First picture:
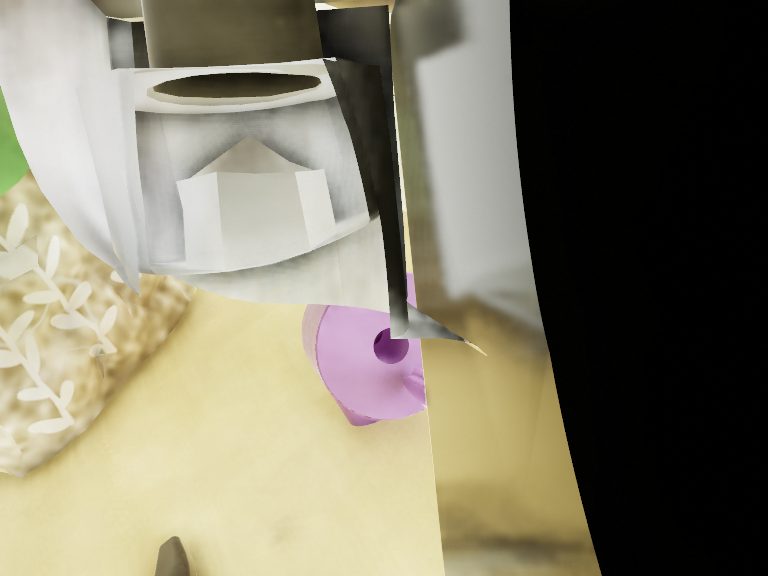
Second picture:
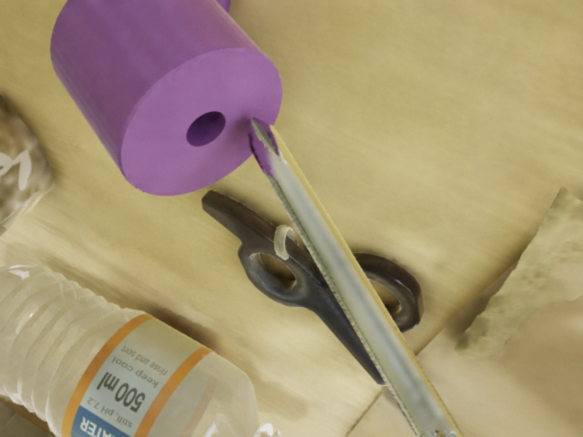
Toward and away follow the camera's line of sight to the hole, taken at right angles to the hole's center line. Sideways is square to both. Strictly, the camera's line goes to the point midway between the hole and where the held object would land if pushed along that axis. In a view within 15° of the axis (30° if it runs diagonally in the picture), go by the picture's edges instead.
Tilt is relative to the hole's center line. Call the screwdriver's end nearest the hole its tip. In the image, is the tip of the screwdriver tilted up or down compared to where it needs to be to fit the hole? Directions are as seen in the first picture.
down

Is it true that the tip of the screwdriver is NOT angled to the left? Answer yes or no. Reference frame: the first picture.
yes

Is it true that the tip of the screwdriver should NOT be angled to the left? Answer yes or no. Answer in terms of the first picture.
no

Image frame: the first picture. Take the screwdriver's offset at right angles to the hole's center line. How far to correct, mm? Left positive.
4 mm

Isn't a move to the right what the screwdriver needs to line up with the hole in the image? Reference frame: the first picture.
No

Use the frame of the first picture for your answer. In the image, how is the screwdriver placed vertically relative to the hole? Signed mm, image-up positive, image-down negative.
-7 mm
